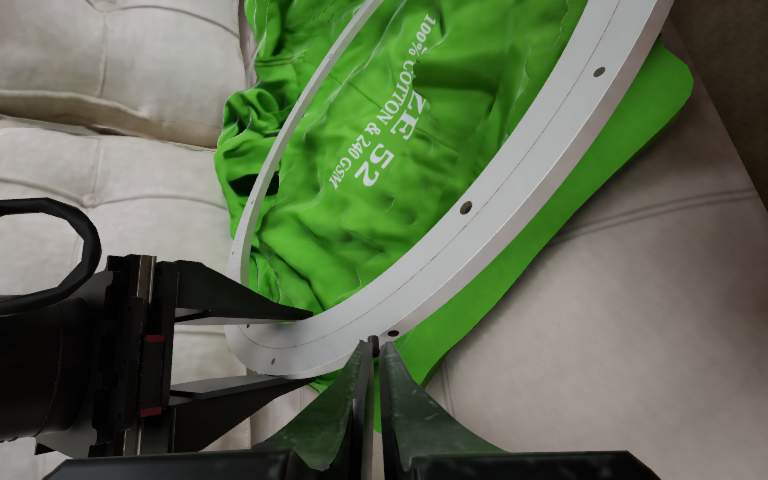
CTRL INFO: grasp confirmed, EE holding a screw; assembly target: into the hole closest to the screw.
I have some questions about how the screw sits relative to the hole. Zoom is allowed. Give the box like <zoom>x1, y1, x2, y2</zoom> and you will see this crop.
<zoom>330, 310, 430, 410</zoom>
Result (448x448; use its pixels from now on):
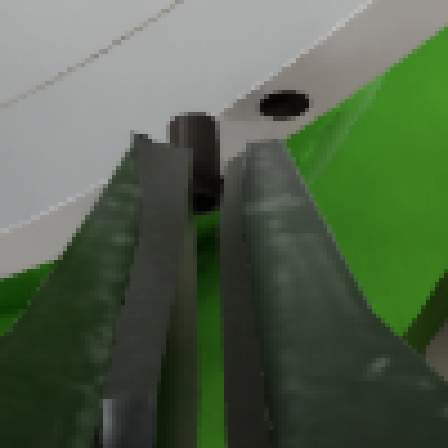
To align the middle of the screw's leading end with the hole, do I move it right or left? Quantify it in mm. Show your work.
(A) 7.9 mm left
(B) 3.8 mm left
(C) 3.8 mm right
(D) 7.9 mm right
Leading end at (192, 126), hole at (284, 105)
Gap along the axis ≈ 2.9 mm
Pushed straight in, it lands at (190, 97)
Its miss has a component of 92.7 px left
Scale that way ≈ 11.79 px/mm
Offset = 92.7 / 11.79 = 7.9 mm
Final answer: D
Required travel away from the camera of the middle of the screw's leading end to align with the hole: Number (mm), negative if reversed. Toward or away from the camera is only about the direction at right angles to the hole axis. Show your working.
Leading end at (192, 126), hole at (284, 105)
Gap along the axis ≈ 2.9 mm
Pushed straight in, it lands at (190, 97)
Its miss has a component of 16.5 px toward the camera
Scale that way ≈ 6.54 px/mm
Offset = 16.5 / 6.54 = 2.5 mm
Final answer: +2.5
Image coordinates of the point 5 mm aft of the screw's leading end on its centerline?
(196, 180)
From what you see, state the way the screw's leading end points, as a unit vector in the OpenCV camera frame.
[-0.07, -0.70, 0.71]
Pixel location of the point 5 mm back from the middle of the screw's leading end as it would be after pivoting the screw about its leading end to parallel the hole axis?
(196, 180)
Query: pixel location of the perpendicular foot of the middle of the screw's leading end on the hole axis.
(287, 134)
